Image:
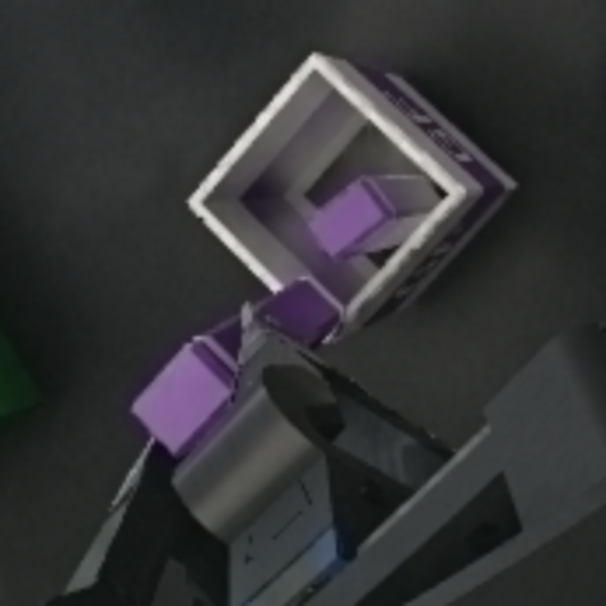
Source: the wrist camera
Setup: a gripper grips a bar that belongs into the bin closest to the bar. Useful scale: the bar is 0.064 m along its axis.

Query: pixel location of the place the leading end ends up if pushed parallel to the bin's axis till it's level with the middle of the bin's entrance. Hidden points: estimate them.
(324, 312)
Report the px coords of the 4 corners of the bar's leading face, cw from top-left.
(311, 269), (353, 310), (297, 369), (256, 329)
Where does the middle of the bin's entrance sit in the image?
(320, 198)
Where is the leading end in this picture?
(304, 320)
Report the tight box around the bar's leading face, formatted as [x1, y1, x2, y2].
[256, 269, 353, 369]
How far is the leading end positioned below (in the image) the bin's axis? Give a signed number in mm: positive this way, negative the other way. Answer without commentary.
26
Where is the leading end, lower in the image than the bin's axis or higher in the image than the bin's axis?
Lower
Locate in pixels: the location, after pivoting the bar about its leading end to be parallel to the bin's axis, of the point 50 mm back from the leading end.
(213, 354)
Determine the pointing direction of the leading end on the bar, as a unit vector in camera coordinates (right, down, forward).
[0.31, -0.03, 0.95]
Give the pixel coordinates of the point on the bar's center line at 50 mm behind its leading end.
(214, 381)
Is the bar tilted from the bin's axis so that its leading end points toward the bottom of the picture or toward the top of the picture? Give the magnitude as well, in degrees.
Up, 5.6°
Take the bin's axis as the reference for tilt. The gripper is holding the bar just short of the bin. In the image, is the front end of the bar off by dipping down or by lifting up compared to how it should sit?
up
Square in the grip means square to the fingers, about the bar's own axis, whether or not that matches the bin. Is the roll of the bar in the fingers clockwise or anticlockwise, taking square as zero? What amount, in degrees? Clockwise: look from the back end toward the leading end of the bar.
Clockwise, 0.5°
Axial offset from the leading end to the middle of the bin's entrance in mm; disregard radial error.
Hard to tell at this size: roughly 0 to 25 mm. A closer look would settle it.
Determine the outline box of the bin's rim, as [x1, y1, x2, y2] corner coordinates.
[199, 67, 449, 330]
